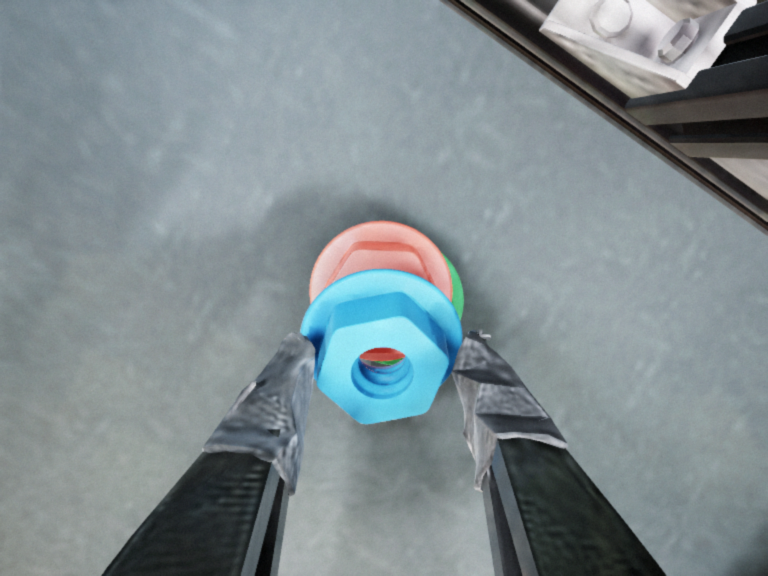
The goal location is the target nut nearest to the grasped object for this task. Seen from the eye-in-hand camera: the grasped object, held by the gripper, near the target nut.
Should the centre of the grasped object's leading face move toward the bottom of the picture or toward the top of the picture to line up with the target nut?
Up
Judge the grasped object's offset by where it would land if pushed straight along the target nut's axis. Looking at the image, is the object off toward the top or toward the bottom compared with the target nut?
It's off toward the bottom of the image.
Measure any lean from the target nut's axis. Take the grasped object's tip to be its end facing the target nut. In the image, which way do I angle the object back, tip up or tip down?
Tip down
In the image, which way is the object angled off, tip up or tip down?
Tip up
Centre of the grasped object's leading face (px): (381, 339)
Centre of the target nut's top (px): (382, 302)
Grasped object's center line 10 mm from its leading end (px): (382, 365)
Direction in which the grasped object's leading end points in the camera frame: [-0.02, -0.47, 0.88]
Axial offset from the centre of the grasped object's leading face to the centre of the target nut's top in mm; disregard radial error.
Unclear when looking along the axis: about 0 to 11 mm. A look from the side would settle it.
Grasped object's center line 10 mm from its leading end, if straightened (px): (382, 353)
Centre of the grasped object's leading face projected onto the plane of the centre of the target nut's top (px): (380, 328)
